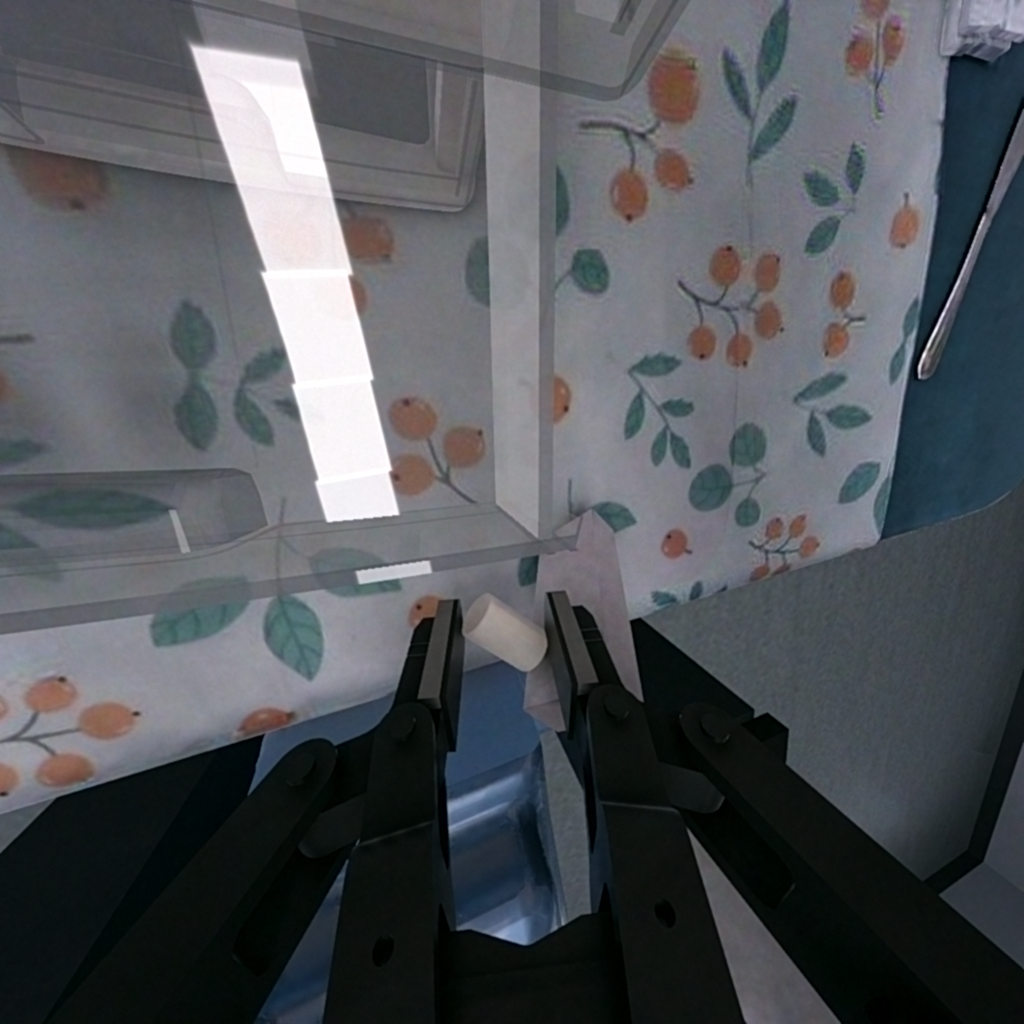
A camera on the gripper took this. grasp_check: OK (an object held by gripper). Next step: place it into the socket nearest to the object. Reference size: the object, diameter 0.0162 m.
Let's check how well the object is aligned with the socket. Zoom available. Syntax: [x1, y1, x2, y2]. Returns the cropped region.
[420, 570, 580, 730]
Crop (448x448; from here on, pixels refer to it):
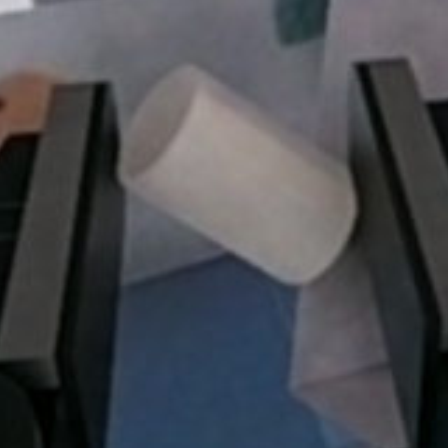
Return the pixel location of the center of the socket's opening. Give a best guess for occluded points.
(385, 220)
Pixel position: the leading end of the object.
(316, 223)
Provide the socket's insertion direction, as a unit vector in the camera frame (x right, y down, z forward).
[0.69, 0.64, 0.34]
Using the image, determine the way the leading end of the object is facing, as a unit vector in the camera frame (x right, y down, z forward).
[0.75, 0.59, 0.30]
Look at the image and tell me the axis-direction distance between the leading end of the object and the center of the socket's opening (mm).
9.5 mm
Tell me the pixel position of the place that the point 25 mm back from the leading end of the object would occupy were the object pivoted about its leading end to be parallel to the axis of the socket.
(179, 122)
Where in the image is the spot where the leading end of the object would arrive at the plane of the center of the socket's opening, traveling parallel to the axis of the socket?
(363, 257)
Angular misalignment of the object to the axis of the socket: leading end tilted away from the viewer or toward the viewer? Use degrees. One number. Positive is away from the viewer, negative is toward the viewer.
-3.5
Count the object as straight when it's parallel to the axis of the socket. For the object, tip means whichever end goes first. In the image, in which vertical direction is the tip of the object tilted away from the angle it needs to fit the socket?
Up
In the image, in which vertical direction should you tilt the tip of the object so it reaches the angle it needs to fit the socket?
Down
